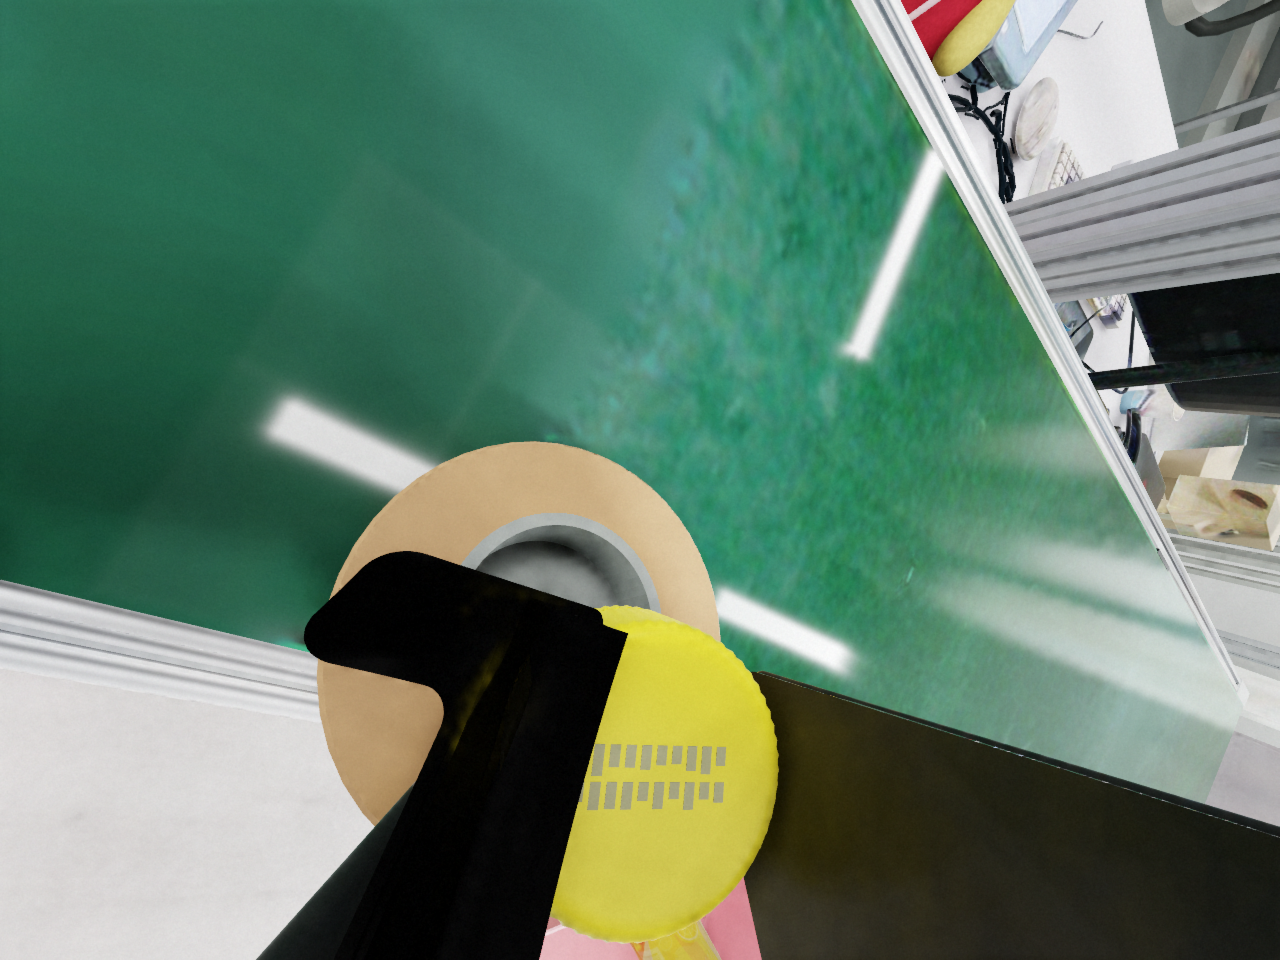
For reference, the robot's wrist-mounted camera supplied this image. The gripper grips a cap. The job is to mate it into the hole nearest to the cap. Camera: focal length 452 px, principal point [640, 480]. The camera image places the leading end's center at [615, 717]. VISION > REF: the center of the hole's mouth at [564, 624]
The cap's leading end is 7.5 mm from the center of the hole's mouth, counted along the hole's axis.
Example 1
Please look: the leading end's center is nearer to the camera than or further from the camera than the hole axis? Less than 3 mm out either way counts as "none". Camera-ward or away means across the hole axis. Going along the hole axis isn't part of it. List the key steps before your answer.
Leading end at [615, 717], hole at [564, 624]
Gap along the axis ≈ 7.5 mm
Pushed straight in, it lands at [593, 714]
Its miss has a component of 30.5 px further from the camera
Scale that way ≈ 5.75 px/mm
Offset = 30.5 / 5.75 = 5.3 mm
=> further
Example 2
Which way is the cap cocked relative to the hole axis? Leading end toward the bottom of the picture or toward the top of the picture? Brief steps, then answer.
Leading end at [615, 717]
10 mm back along its center line: [632, 743]
If it were straight, that would be at [651, 723]
The difference has a component of 18.2 px toward the bottom of the picture
At about 9.02 px/mm, that's 18.2 / 9.02 = 2.0 mm
Its rear end leans asin(2.0 / 10) = 12° that way, so its leading end points toward the top of the picture
=> up
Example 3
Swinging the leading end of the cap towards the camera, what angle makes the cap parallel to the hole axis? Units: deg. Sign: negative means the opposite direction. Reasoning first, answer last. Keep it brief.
Leading end at [615, 717]
10 mm back along its center line: [632, 743]
If it were straight, that would be at [651, 723]
The difference has a component of 17.7 px nearer to the camera
At about 6.87 px/mm, that's 17.7 / 6.87 = 2.6 mm
Its rear end leans asin(2.6 / 10) = 15° that way, so its leading end points further from the camera
=> 15
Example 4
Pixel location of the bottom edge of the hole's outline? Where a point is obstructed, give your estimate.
[560, 743]
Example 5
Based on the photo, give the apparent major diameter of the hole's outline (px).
219 px
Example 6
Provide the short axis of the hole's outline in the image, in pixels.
197 px
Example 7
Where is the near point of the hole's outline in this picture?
[455, 623]
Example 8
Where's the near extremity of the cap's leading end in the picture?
[501, 717]
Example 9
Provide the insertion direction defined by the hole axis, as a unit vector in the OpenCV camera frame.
[-0.50, 0.34, 0.79]
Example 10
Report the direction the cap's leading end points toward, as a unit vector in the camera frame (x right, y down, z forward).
[-0.26, 0.18, 0.95]
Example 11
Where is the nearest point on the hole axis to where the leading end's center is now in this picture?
[583, 620]
